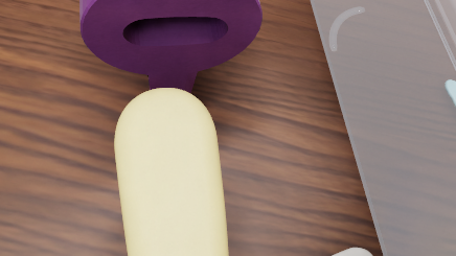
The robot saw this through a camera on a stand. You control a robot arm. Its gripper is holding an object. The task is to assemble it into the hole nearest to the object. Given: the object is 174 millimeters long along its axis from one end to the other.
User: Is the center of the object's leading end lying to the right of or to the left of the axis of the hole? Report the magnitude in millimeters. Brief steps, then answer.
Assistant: Leading end at (161, 89), hole at (177, 31)
Gap along the axis ≈ 16.5 mm
Pushed straight in, it lands at (154, 34)
Its miss has a component of 23.1 px to the left
Scale that way ≈ 3.98 px/mm
Offset = 23.1 / 3.98 = 5.8 mm
Answer: Left, 5.8 mm
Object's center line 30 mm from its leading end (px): (176, 214)
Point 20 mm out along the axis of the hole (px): (187, 98)
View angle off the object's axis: 63°
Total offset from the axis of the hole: 5.8 mm
